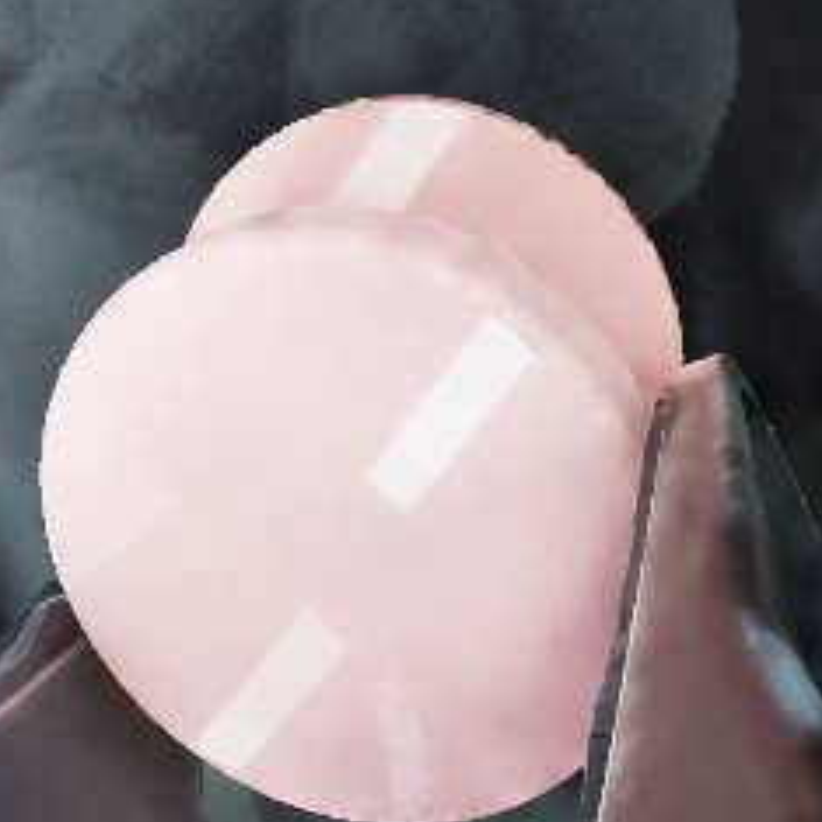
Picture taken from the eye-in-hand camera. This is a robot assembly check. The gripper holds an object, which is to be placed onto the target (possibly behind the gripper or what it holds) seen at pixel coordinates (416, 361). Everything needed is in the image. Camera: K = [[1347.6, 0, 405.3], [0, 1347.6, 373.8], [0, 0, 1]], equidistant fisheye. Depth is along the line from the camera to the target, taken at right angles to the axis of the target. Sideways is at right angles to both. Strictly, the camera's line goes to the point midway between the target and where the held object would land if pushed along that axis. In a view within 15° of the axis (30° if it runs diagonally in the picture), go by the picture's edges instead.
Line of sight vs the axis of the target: 27°
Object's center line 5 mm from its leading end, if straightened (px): (343, 548)
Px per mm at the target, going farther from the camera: 8.4
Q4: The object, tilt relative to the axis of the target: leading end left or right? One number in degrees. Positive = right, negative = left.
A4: 5
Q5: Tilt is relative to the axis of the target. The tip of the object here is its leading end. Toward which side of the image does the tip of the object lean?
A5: Right
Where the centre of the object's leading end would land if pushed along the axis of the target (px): (435, 384)
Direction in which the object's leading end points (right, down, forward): [0.31, -0.34, 0.89]
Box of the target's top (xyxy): [170, 100, 680, 585]
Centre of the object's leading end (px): (359, 519)
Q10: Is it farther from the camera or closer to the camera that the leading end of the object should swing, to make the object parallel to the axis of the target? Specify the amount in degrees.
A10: Closer, 1°
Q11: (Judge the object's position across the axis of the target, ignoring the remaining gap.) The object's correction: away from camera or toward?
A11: Toward the camera.
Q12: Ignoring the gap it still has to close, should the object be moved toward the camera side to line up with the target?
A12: Yes
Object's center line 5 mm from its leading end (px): (339, 545)
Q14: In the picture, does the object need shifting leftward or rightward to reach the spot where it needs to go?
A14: It needs shifting leftward.
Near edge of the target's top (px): (546, 137)
